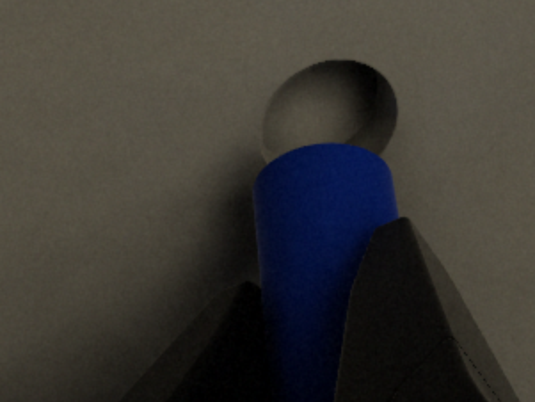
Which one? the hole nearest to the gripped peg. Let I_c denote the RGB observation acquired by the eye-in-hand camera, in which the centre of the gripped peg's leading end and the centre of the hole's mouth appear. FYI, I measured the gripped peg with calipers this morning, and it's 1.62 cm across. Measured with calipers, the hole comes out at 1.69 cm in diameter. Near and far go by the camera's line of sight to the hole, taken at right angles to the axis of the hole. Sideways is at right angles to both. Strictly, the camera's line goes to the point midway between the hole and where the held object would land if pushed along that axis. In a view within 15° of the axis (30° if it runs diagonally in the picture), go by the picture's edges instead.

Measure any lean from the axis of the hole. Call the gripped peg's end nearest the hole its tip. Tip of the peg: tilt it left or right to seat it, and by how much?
Left by 18°

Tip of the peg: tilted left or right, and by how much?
Right by 18°

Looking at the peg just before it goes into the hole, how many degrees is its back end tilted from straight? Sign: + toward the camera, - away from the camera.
-12°

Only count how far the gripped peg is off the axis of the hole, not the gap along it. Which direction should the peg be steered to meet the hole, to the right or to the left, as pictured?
It should be steered to the right.

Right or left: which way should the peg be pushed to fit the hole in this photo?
It should be pushed to the right.

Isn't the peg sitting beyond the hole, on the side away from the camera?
Yes

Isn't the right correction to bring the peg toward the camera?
Yes
